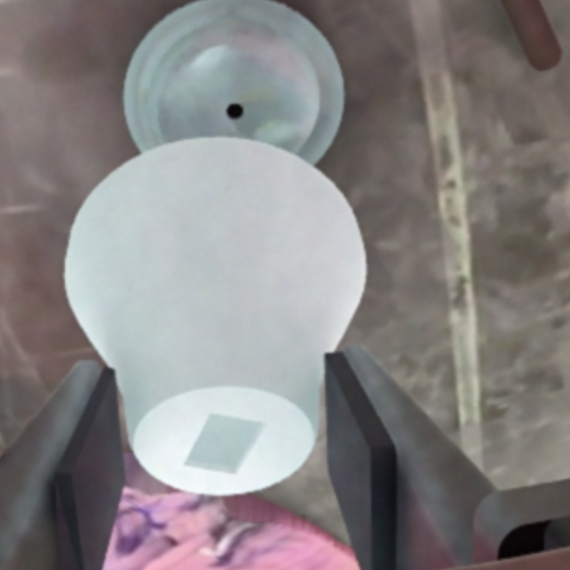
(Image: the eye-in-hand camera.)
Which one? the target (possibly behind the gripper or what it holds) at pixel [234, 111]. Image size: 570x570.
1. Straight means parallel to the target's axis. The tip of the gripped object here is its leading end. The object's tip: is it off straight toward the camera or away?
Toward, by 5°.
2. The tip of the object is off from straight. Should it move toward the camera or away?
away
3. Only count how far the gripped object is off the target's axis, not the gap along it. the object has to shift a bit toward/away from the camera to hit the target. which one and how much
toward, 18 mm
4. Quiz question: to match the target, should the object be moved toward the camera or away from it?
Toward it
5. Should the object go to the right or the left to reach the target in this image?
The right
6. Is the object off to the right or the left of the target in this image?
The left
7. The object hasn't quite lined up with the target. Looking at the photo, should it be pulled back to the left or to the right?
It should be pulled back to the right.
